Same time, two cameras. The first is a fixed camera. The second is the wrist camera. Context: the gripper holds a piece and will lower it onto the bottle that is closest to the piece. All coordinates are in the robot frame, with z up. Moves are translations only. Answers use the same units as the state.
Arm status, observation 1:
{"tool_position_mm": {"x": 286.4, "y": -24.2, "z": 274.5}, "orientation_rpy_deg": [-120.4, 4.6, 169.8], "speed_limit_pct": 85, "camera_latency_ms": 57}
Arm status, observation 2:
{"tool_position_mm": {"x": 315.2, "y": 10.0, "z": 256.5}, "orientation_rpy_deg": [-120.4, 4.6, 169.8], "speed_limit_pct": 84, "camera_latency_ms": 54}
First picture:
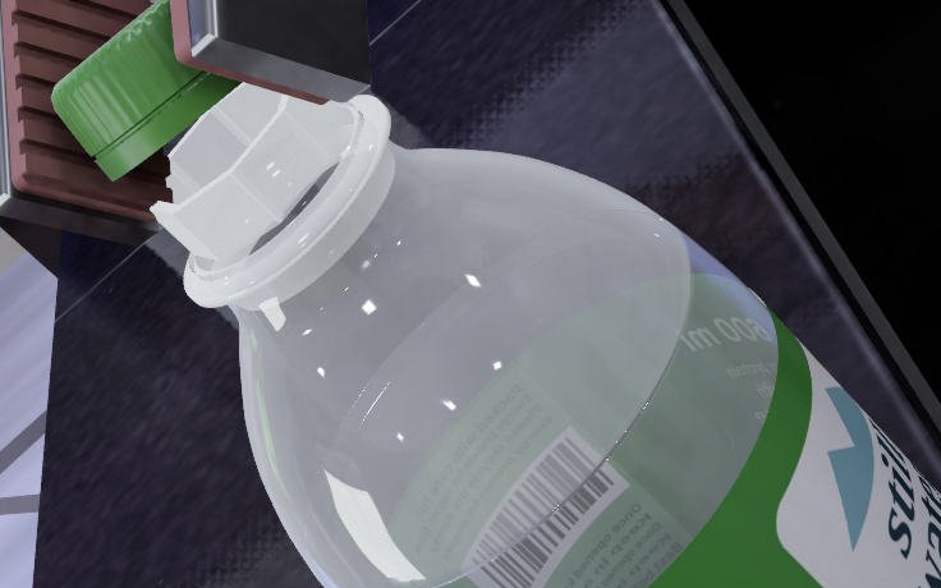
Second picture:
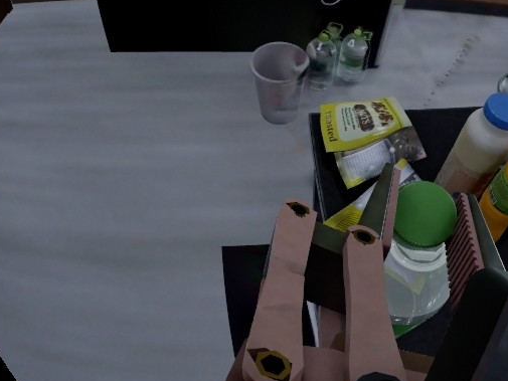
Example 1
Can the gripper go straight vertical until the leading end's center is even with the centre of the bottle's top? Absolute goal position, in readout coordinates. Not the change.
{"x": 315.2, "y": 10.0, "z": 251.2}

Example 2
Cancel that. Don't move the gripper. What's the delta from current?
{"x": 0.0, "y": 0.0, "z": 0.0}

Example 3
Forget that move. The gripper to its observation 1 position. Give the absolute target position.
{"x": 286.4, "y": -24.2, "z": 274.5}
